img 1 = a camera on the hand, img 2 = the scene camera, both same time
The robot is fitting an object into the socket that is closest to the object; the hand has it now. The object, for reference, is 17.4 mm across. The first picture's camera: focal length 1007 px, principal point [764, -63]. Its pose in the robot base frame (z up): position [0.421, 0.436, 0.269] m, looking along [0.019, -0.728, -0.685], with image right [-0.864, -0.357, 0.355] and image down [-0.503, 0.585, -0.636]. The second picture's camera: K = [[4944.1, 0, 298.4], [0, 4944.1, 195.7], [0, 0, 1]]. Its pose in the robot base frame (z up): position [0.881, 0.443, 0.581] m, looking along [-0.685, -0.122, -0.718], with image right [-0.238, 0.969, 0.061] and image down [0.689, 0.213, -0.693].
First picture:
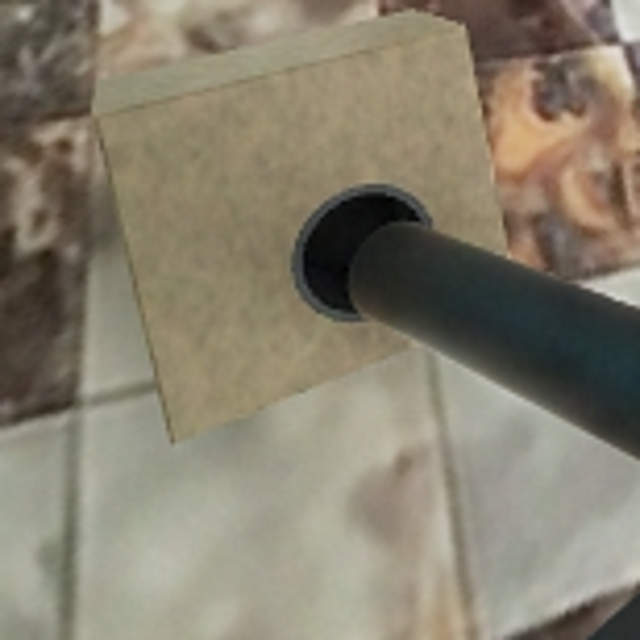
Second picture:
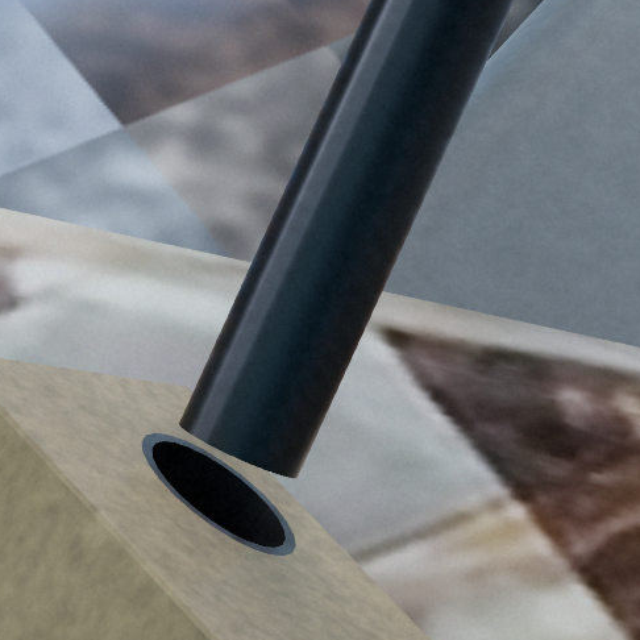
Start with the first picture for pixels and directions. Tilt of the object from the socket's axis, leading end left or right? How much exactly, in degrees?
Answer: Left, 16.2 degrees

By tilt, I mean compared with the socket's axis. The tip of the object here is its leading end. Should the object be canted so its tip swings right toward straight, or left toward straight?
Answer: Right

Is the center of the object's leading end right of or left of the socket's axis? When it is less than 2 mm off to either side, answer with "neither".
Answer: Right

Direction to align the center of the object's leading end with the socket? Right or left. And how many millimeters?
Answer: Left, 3.7 mm

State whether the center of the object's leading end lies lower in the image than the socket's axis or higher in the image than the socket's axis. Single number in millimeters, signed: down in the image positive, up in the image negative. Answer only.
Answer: 2.4
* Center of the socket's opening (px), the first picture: [366, 252]
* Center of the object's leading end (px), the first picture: [394, 270]
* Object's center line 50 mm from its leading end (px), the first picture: [567, 348]
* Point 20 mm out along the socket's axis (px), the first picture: [391, 286]
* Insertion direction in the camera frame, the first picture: [-0.55, -0.02, 0.84]
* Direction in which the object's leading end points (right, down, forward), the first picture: [-0.76, -0.02, 0.65]
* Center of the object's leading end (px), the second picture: [238, 450]
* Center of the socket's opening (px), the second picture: [218, 494]
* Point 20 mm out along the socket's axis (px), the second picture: [305, 379]
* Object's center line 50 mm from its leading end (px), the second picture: [392, 110]
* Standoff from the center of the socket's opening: 5.2 mm
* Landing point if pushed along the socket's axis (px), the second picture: [216, 479]
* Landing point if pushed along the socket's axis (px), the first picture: [387, 261]

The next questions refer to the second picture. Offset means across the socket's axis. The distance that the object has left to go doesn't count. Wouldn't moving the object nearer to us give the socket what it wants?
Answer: Yes
